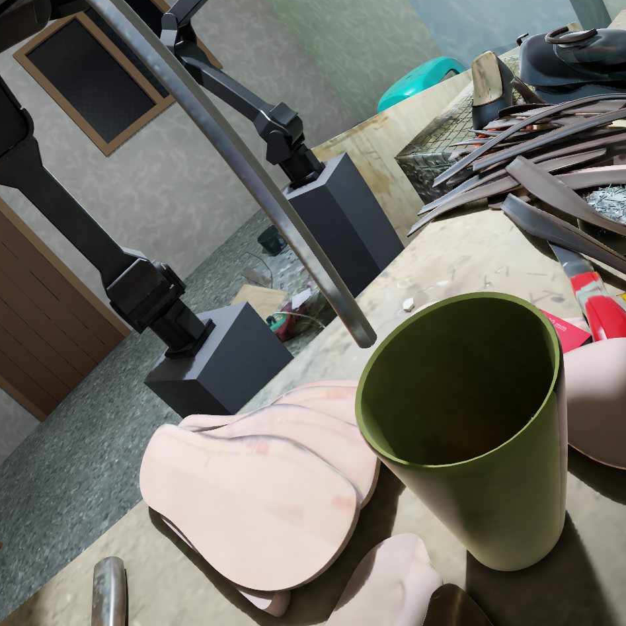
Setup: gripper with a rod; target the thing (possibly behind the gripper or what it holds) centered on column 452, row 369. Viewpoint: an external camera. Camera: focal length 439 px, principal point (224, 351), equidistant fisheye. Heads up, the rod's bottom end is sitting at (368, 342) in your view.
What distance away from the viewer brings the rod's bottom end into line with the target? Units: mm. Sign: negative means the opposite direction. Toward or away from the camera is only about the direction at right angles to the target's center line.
2.8
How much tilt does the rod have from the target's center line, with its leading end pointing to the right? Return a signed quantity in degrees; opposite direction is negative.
-1
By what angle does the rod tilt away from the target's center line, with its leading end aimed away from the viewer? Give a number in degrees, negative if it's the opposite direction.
0
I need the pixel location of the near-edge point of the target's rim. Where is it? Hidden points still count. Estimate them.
(498, 446)
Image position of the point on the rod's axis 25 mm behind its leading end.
(325, 276)
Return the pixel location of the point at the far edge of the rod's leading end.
(366, 336)
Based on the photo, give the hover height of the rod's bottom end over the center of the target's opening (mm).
28.6 mm
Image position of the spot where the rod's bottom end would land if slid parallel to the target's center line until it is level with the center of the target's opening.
(406, 402)
